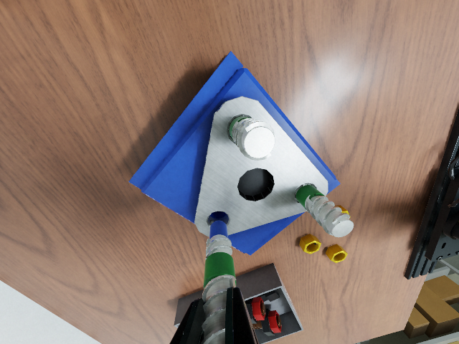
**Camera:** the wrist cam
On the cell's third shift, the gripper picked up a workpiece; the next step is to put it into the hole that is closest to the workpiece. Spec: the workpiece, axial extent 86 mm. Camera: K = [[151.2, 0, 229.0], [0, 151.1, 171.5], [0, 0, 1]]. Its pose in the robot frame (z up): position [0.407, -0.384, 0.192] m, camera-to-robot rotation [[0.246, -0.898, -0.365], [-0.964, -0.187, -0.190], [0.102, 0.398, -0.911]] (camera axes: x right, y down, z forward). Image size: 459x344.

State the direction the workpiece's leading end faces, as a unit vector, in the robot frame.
[-0.07, -0.04, -1.00]

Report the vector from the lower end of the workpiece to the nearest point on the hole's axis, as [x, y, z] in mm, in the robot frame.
[-0.9, -0.5, 0.0]

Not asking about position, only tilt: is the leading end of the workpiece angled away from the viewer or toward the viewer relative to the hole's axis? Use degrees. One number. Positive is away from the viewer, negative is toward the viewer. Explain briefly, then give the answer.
If it were straight, the workpiece would be seen about 43° from end-on
It's seen about 39° from end-on
Its rear end leans 43 - 39 = 4° toward the viewer, so its leading end points away from the viewer
Final answer: 4

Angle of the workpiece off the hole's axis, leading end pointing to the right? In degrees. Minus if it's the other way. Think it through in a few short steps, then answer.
Leading end at (218, 225)
50 mm back along its center line: (219, 278)
If it were straight, that would be at (221, 281)
The difference has a component of 1.3 px to the left
At about 1.57 px/mm, that's 1.3 / 1.57 = 0.8 mm
Its rear end leans asin(0.8 / 50) = 1° that way, so its leading end points to the right
Final answer: 1

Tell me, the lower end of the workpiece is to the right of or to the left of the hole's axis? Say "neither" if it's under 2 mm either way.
neither

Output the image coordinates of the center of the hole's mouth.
(218, 220)

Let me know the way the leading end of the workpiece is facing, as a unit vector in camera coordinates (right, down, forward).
[-0.08, -0.33, 0.94]

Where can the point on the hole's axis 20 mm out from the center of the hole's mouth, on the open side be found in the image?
(219, 236)

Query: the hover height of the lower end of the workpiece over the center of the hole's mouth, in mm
8.3 mm

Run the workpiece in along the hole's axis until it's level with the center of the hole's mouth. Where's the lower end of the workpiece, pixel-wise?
(218, 219)

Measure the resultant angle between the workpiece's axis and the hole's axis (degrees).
4 degrees

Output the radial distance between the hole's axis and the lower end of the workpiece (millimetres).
1.0 mm
